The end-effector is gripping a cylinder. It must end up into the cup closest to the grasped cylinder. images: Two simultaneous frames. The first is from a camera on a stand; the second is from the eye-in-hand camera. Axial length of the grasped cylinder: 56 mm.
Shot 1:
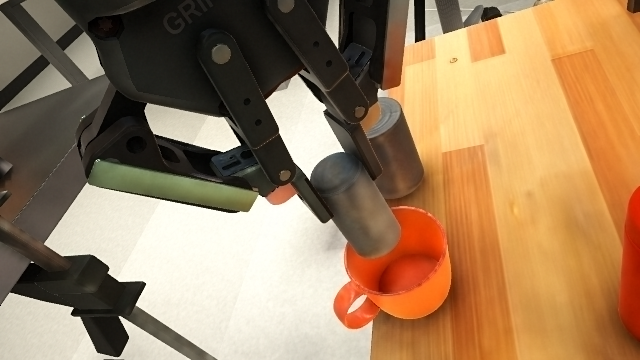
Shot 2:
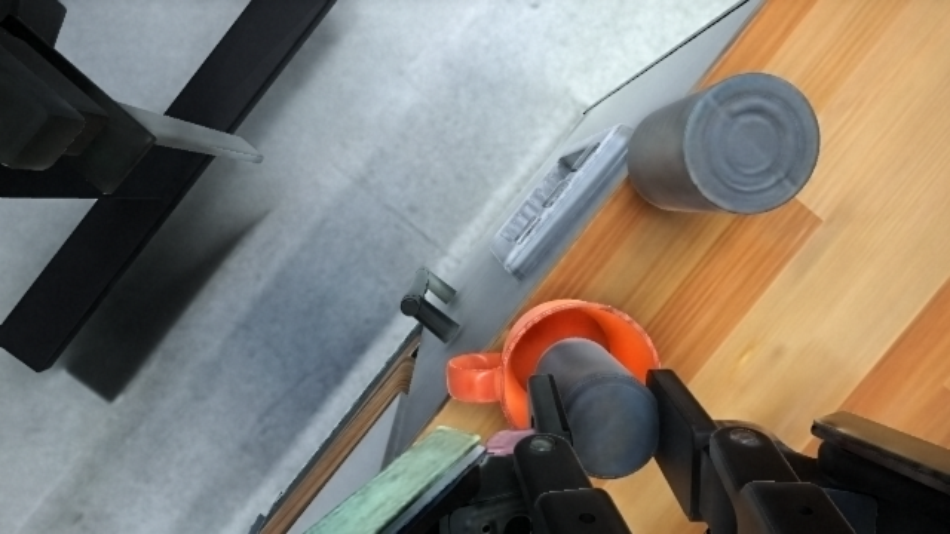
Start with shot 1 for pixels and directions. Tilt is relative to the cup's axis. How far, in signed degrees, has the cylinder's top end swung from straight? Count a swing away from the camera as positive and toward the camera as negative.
+2°

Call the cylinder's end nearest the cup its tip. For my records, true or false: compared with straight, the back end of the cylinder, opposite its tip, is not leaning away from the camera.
False

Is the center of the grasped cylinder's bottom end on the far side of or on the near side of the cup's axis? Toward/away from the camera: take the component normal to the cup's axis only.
far side

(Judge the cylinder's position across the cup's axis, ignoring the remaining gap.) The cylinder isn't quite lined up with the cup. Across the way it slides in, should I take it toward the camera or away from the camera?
toward

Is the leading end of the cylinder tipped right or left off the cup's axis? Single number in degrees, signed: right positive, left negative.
+3

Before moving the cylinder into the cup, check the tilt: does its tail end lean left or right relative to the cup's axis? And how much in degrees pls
left, 3°
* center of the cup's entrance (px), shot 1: (392,247)
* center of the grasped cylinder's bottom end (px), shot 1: (377,237)
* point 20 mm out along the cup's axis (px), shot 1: (381,225)
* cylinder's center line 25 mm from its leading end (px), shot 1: (358,209)
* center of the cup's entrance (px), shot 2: (580,383)
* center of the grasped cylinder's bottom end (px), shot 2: (575,378)
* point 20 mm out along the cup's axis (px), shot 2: (594,401)
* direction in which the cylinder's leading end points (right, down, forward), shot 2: [0.00, -0.05, 1.00]
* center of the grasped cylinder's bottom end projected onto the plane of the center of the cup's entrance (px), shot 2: (569,371)
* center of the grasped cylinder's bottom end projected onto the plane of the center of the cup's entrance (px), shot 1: (382,247)
